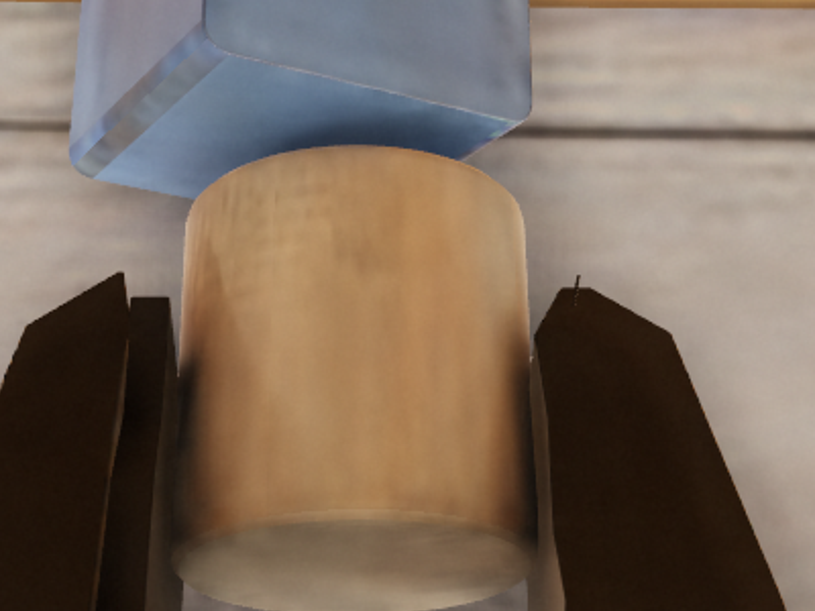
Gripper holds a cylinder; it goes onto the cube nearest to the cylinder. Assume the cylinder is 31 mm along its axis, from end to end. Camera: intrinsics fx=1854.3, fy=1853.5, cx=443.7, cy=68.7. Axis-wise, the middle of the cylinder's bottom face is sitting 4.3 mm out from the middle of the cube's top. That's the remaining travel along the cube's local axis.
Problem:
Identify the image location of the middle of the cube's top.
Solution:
[294, 151]
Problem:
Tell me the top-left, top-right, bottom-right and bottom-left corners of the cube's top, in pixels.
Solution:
[68, 175], [205, 47], [533, 126], [364, 234]
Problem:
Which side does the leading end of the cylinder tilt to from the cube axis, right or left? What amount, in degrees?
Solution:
left, 0.7°
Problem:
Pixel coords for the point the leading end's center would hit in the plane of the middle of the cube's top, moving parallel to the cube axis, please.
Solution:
[356, 172]
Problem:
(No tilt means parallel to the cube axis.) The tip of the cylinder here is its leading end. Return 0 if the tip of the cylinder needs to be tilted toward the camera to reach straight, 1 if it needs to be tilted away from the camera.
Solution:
0
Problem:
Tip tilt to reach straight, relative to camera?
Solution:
4.7° toward the camera.
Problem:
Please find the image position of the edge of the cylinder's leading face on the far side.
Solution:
[352, 285]
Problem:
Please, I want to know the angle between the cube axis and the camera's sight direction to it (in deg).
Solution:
66.9°
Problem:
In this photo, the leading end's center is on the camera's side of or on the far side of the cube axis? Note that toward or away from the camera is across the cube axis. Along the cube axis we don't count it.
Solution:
far side
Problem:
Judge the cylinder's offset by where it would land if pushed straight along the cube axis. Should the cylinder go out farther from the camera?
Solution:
No
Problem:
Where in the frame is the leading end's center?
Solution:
[355, 217]
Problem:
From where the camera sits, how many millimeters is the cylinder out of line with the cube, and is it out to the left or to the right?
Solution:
5 mm, to the right
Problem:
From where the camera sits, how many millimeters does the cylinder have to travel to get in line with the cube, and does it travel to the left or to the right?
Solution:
5 mm, to the left
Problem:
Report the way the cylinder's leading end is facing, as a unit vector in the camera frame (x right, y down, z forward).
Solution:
[-0.02, -0.86, 0.50]
